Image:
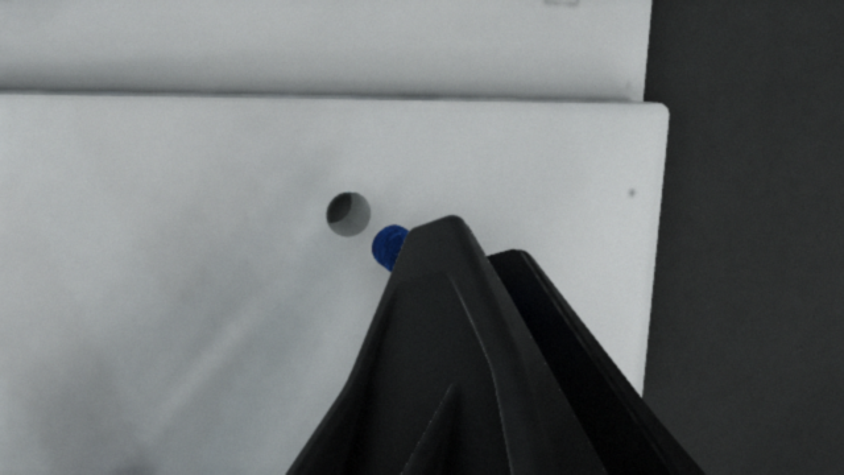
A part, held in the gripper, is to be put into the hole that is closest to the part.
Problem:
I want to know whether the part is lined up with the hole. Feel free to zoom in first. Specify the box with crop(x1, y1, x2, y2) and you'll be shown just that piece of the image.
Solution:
crop(280, 170, 420, 310)
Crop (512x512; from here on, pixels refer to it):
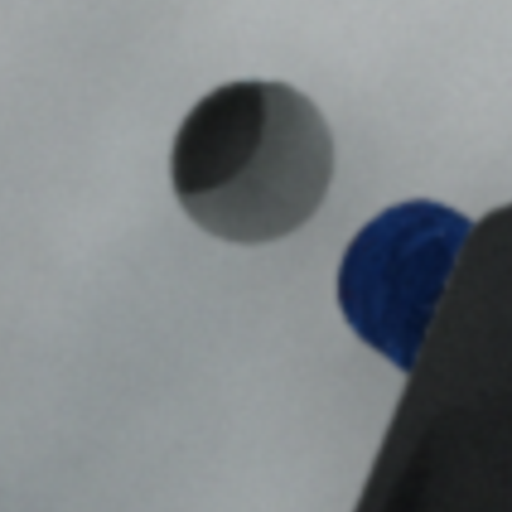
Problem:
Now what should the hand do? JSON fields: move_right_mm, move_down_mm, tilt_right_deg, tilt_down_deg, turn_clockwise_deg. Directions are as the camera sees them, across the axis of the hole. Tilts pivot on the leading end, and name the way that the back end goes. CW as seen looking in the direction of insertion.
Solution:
{"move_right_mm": -3.9, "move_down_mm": -3.3, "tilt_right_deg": -7, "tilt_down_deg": -5, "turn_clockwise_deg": 0}
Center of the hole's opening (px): (253, 161)
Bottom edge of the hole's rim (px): (255, 242)
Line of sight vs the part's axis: 30.7 deg
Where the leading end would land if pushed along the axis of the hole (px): (323, 215)
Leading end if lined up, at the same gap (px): (331, 215)
